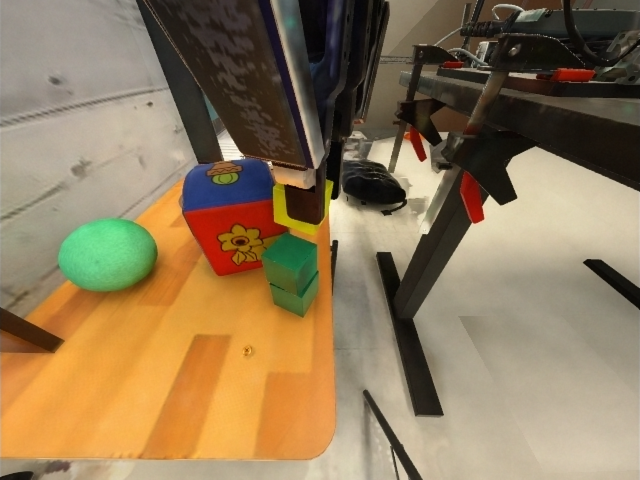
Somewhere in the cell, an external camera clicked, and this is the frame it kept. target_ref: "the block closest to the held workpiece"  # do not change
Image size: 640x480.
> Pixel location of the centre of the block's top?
[289, 249]
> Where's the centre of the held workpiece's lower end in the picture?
[302, 217]
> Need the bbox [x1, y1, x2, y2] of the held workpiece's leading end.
[273, 201, 328, 236]
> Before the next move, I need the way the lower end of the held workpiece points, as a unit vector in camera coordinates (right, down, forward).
[-0.13, 0.72, 0.68]
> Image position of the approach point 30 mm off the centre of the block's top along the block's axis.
[285, 214]
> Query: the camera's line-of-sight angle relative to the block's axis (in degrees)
46
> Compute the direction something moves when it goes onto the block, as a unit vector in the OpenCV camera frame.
[-0.02, 0.75, 0.67]
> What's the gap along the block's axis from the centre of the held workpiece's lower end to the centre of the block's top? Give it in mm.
17 mm
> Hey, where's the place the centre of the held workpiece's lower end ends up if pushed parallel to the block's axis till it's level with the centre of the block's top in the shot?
[303, 236]
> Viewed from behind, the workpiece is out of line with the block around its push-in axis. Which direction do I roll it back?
Clockwise
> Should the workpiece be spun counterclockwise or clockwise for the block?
Clockwise
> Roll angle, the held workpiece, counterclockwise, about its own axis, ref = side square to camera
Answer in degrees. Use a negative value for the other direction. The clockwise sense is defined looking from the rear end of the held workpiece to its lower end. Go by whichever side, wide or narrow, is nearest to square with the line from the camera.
-22
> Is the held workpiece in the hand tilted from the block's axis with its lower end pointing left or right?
Left
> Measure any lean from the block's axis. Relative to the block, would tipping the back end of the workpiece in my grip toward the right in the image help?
No
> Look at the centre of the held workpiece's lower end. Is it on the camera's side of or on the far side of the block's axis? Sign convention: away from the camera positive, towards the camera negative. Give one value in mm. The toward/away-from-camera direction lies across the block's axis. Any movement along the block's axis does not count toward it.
+13
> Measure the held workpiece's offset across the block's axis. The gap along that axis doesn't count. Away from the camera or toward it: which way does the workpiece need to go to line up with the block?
toward
